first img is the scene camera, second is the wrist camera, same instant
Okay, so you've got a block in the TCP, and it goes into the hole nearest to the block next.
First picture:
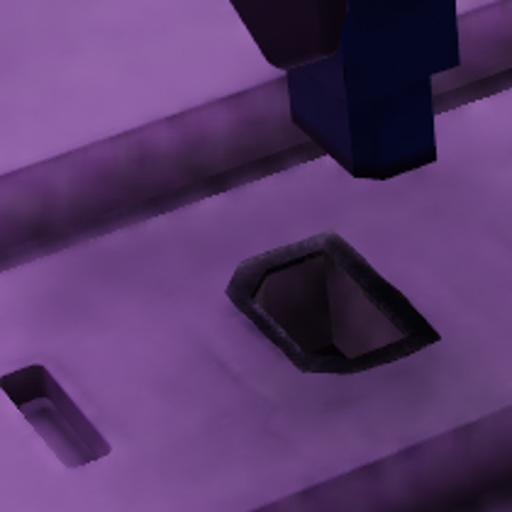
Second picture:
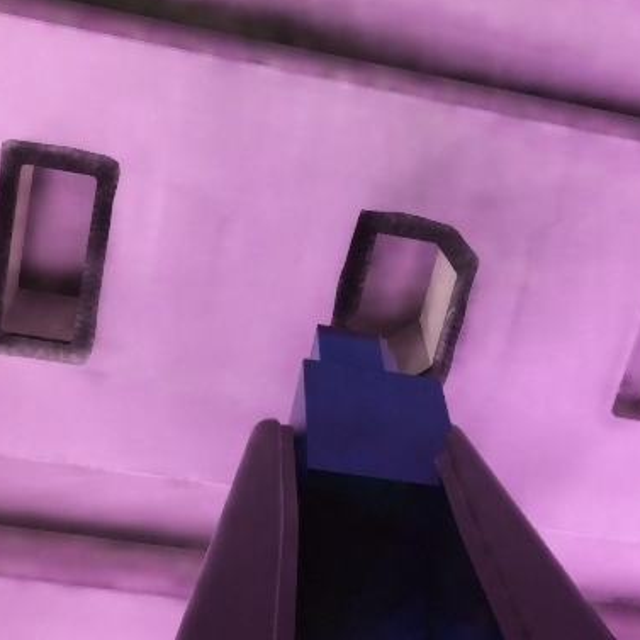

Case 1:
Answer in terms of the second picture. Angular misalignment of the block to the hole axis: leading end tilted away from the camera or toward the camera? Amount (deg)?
Away, 0.1 degrees

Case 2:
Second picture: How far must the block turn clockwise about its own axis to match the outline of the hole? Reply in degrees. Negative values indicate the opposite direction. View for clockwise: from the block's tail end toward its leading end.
0.7

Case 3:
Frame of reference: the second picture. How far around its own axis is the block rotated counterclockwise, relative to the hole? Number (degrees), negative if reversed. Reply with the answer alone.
0.7

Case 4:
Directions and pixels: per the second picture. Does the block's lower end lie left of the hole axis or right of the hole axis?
Left

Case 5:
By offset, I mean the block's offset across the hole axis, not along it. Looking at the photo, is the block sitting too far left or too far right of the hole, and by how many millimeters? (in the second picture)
Too far left, 7.5 mm

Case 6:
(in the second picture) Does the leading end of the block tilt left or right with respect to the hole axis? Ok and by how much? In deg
Right, 0.5 degrees

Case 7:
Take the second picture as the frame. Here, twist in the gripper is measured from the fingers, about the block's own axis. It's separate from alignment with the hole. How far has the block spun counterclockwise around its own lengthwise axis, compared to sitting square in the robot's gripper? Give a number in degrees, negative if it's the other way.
-8.8
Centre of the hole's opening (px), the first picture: [322, 307]
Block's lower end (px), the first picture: [358, 136]
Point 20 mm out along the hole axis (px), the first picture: [301, 131]
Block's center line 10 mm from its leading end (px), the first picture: [349, 44]
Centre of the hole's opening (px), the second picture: [401, 316]
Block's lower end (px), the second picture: [340, 405]
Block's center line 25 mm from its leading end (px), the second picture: [357, 580]
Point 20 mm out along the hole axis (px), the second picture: [424, 418]
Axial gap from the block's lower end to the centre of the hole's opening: 15.6 mm
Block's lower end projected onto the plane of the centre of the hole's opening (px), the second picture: [331, 327]
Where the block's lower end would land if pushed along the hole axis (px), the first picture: [372, 271]

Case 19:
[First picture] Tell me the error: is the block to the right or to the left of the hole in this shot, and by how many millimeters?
To the right, 5.3 millimeters
